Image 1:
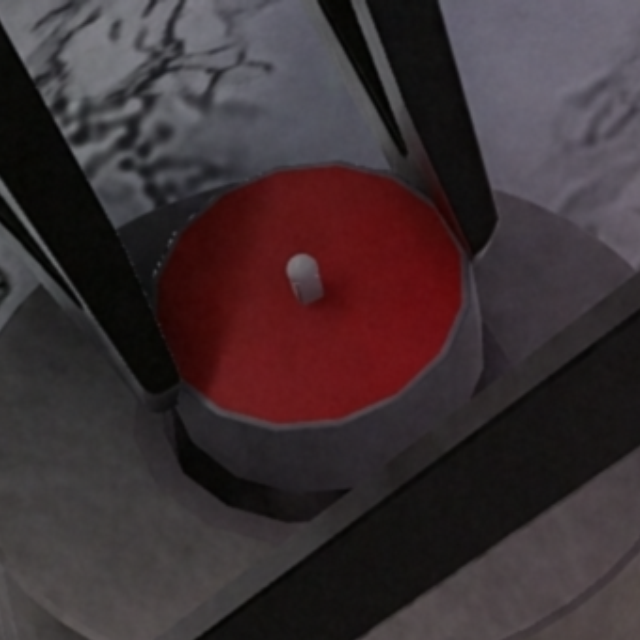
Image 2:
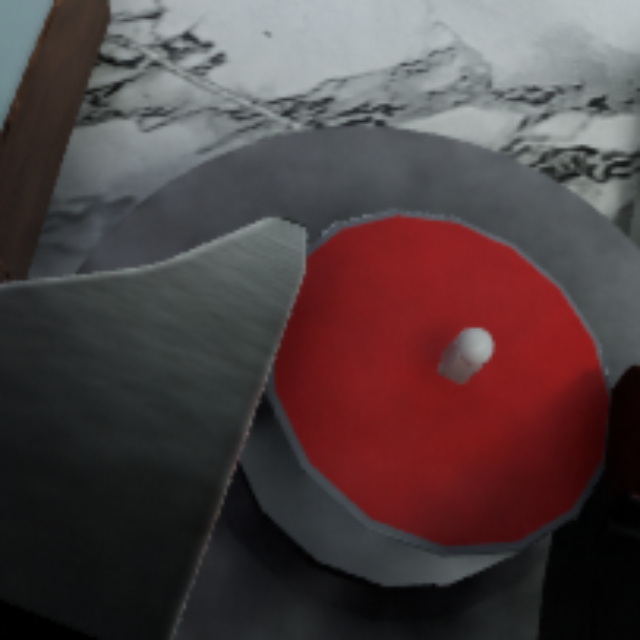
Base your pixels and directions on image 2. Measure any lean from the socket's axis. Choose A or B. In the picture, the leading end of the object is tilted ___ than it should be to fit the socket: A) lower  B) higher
A
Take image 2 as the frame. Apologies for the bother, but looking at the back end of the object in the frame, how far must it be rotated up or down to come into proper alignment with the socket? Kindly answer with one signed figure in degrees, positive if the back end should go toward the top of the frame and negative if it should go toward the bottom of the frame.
-7°
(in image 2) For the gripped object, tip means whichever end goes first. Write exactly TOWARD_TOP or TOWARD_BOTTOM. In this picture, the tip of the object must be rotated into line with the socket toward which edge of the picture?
TOWARD_TOP
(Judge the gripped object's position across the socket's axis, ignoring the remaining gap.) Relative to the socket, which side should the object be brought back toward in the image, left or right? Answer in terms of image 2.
Right
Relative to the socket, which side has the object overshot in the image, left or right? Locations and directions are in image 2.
Left
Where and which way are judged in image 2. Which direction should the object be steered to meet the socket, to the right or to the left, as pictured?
It should be steered to the right.
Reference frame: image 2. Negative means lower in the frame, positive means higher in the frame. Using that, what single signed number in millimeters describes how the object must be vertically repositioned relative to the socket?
+1 mm
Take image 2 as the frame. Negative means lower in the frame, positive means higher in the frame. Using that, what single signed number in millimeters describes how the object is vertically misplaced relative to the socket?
-1 mm
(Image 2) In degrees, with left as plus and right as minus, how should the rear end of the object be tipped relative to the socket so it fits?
+11°
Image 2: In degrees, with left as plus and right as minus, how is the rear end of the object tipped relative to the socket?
-11°
